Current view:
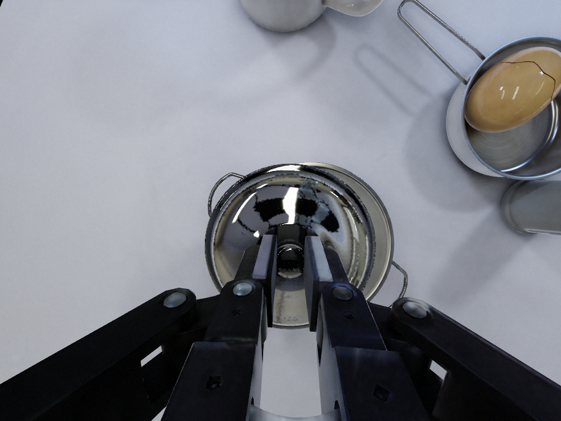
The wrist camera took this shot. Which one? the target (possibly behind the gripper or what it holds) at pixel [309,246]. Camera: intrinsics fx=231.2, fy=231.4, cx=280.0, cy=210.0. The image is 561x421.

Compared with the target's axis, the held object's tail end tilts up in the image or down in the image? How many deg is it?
3 degrees down
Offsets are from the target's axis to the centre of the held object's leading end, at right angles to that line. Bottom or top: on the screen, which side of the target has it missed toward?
bottom
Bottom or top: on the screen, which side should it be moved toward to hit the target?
top
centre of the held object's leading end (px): [289, 250]
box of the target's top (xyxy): [227, 162, 394, 326]
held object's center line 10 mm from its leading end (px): [289, 256]
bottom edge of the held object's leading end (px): [289, 329]
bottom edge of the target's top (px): [309, 326]
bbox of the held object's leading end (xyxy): [204, 163, 375, 328]
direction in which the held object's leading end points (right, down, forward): [0.03, -0.14, 0.99]
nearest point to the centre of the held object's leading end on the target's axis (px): [310, 248]
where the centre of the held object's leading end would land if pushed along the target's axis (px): [289, 248]
